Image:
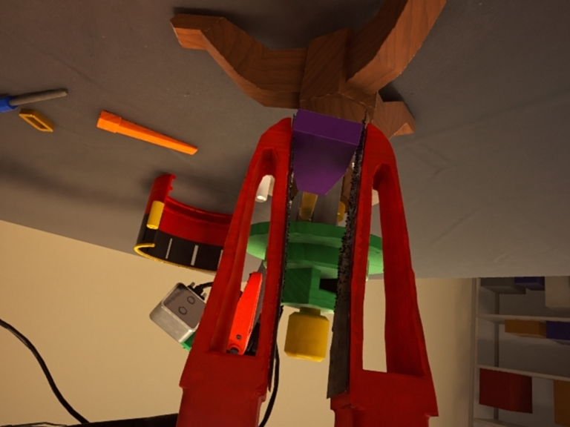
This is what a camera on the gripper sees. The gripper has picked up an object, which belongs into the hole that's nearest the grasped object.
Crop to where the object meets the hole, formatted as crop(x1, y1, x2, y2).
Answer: crop(270, 160, 370, 260)
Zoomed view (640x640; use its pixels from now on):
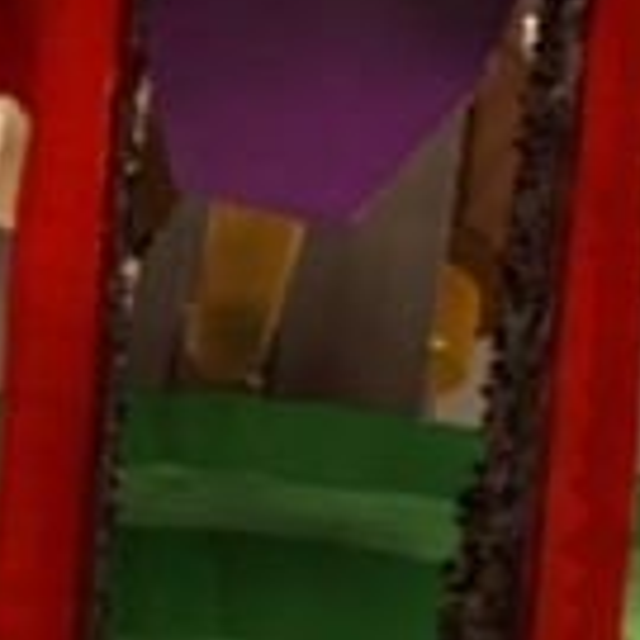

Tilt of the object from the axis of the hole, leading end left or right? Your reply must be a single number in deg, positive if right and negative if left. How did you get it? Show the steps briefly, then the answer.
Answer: Leading end at [226, 345]
50 mm back along its center line: [303, 38]
If it were straight, that would be at [206, 4]
The difference has a component of 94.3 px right
At about 21.89 px/mm, that's 94.3 / 21.89 = 4.3 mm
Its back end leans asin(4.3 / 50) = 5° that way, so its leading end points left
So: -5

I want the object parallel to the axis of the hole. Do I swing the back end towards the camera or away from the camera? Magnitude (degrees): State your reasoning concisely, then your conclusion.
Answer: Leading end at [226, 345]
50 mm back along its center line: [303, 38]
If it were straight, that would be at [206, 4]
The difference has a component of 37.7 px towards the camera
At about 19.9 px/mm, that's 37.7 / 19.9 = 1.9 mm
Its back end leans asin(1.9 / 50) = 2° that way, so its leading end points away from the camera
So: away, 2°

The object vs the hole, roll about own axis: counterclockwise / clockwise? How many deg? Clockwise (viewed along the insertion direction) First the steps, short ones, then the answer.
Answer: Across its leading end, its midline runs from [196, 337] to [255, 352]
Matched to the hole, that would run from [196, 340] to [256, 350]
So it's rolled about 5° clockwise
So: clockwise, 5°

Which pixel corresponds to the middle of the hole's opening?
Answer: [223, 359]

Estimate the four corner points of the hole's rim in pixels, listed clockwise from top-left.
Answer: [185, 311], [274, 322], [261, 408], [171, 395]

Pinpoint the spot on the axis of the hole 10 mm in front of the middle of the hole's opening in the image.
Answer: [220, 309]

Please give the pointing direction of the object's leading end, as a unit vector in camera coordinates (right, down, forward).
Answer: [-0.02, 0.28, 0.96]

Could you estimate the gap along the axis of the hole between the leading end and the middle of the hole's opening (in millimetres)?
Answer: 3.6 mm

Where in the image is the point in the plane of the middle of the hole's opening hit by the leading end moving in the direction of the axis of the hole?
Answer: [226, 362]

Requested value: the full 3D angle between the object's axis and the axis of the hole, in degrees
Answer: 5°
